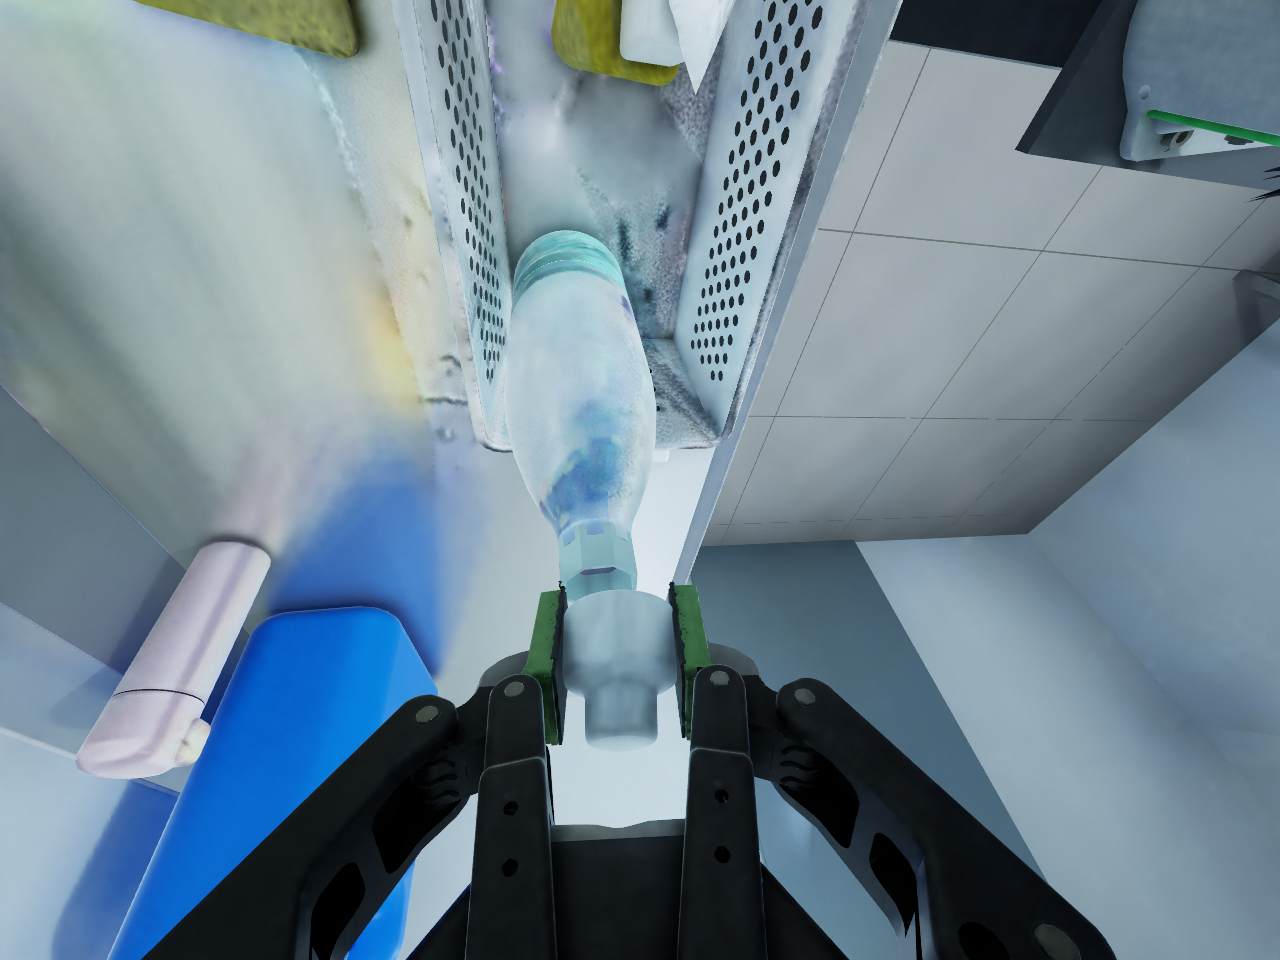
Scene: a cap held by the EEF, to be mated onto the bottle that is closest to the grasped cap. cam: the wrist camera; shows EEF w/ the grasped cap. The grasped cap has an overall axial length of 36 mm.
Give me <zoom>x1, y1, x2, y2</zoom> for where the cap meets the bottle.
<zoom>420, 470, 760, 810</zoom>
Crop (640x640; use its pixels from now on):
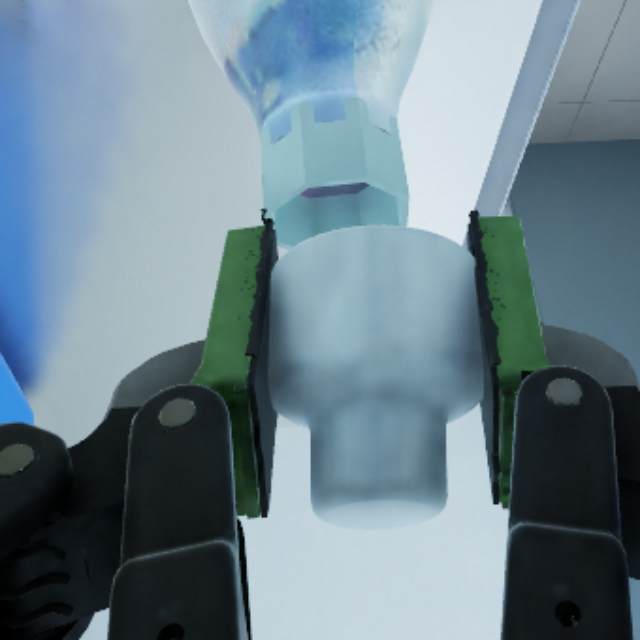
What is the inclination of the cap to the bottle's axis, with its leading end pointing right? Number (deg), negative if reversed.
+6
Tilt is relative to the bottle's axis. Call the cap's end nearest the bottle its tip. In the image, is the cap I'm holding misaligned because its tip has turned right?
Yes
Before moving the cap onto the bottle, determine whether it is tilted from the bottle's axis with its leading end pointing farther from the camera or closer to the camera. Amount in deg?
1° closer
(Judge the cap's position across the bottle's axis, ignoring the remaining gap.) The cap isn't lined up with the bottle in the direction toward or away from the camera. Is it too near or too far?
Too near
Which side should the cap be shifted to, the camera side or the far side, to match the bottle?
The far side, 13 mm.
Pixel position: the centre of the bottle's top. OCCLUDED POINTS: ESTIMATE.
(337, 220)
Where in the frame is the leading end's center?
(375, 273)
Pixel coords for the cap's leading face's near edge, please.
(371, 220)
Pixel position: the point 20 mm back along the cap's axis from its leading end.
(377, 397)
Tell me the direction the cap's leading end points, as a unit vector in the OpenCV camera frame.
[-0.04, -0.74, 0.67]
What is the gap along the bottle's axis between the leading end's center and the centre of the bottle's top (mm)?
19
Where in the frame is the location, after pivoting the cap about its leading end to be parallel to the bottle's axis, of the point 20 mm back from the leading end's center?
(391, 394)
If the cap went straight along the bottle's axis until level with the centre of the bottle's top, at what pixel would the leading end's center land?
(363, 178)
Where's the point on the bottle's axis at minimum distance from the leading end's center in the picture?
(347, 313)
